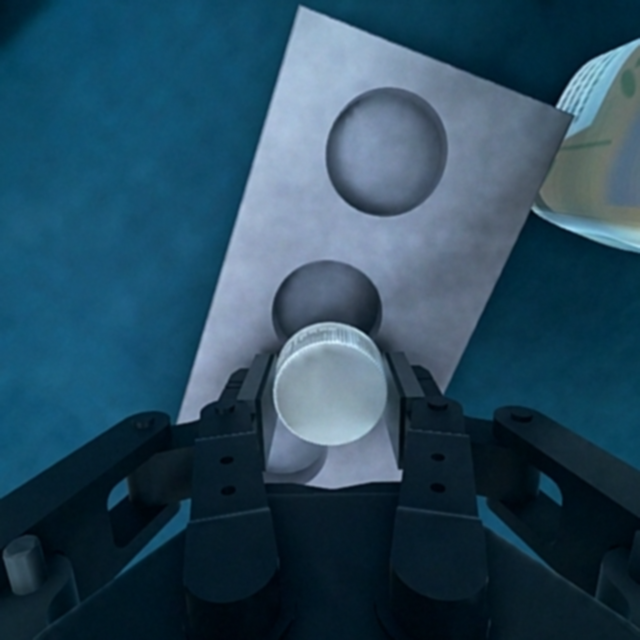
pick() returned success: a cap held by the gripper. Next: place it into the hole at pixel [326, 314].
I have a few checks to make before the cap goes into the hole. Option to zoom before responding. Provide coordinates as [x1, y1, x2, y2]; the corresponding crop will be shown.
[160, 190, 530, 560]
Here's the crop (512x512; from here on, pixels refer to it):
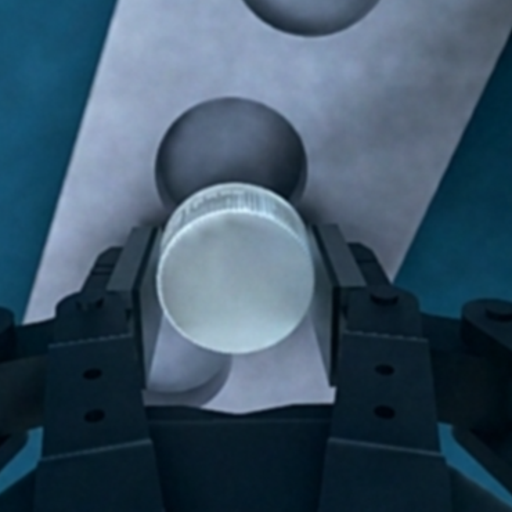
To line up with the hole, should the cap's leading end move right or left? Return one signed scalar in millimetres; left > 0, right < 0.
+0.2
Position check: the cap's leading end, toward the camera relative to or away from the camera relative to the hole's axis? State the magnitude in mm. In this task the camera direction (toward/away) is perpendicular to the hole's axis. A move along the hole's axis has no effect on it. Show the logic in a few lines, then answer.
Leading end at (235, 254), hole at (231, 172)
Gap along the axis ≈ 4.9 mm
Pushed straight in, it lands at (234, 246)
Its miss has a component of 73.6 px away from the camera
Scale that way ≈ 3.77 px/mm
Offset = 73.6 / 3.77 = 19.5 mm
So: away, 19.5 mm
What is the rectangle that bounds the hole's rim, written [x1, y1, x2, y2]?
[154, 97, 307, 243]
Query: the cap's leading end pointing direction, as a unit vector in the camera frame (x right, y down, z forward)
[0.02, -0.28, 0.96]
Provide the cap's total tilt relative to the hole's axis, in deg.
1 deg
